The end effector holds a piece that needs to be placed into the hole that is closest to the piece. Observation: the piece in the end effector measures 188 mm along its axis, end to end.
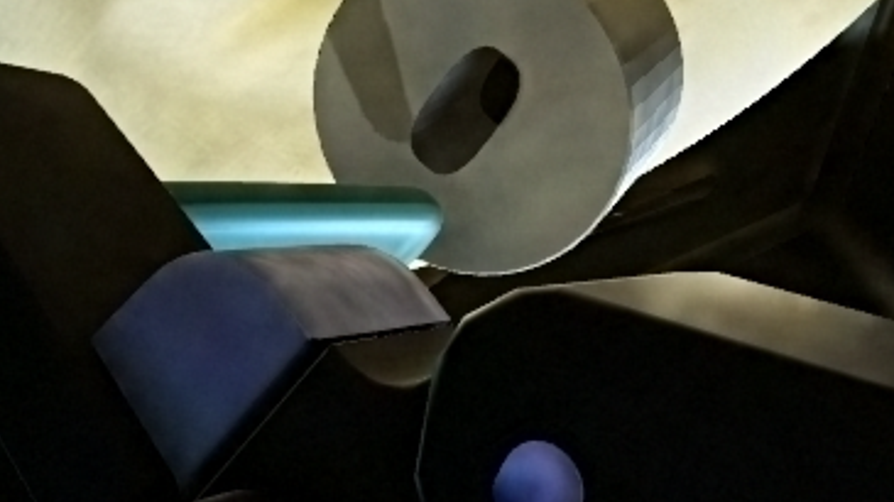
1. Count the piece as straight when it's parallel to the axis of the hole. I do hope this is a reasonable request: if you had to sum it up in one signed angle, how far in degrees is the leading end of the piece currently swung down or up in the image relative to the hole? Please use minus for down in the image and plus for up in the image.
-15°

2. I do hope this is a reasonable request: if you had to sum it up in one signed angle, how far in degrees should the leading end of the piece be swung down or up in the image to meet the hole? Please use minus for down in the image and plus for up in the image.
+15°

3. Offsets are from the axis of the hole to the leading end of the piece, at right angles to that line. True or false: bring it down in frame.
False

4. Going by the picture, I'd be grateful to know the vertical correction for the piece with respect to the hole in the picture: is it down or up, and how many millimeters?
Up, 17.1 mm

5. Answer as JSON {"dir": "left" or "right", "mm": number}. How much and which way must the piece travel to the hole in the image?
{"dir": "right", "mm": 5.1}

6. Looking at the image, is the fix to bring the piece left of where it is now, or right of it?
The fix is to bring it right.

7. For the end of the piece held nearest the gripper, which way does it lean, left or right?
left
